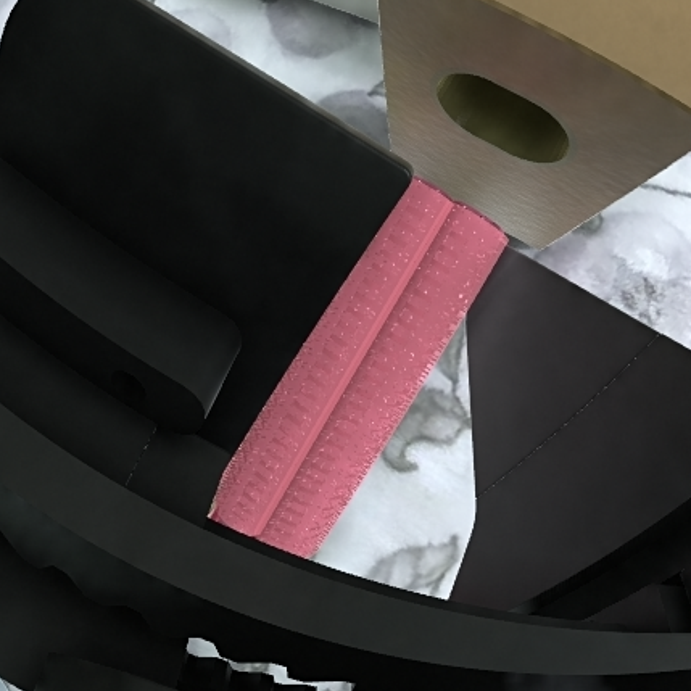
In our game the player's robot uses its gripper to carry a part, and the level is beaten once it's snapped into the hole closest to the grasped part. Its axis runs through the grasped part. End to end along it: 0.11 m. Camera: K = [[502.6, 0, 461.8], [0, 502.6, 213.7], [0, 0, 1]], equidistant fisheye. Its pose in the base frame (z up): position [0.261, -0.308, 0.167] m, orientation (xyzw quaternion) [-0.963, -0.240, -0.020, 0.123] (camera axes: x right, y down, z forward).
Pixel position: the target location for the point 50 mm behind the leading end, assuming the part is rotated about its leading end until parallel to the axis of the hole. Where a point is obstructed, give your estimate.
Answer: [335, 421]
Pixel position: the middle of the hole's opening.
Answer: [501, 121]
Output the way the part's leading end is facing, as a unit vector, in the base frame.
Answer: [0.05, 0.99, 0.14]
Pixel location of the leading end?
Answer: [452, 203]
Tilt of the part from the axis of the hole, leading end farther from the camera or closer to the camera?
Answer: Closer
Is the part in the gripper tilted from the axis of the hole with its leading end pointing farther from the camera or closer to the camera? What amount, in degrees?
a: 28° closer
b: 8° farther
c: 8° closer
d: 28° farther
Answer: c
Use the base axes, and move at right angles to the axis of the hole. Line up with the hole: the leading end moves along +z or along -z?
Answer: +z
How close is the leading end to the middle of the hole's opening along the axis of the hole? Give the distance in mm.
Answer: 17.4 mm
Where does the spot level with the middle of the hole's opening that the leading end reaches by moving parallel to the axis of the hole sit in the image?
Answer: [490, 134]
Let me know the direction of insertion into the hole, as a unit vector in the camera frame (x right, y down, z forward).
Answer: [0.46, -0.85, 0.25]
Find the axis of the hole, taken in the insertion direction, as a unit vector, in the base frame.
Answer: [0.00, 1.00, 0.00]
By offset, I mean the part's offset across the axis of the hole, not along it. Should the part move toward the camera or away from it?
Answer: toward
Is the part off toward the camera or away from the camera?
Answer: away from the camera
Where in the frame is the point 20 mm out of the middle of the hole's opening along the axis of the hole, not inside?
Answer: [454, 206]
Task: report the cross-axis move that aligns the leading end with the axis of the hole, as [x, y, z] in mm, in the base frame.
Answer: [1.1, 0.0, 8.4]
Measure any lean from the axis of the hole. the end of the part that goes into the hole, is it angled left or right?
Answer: right
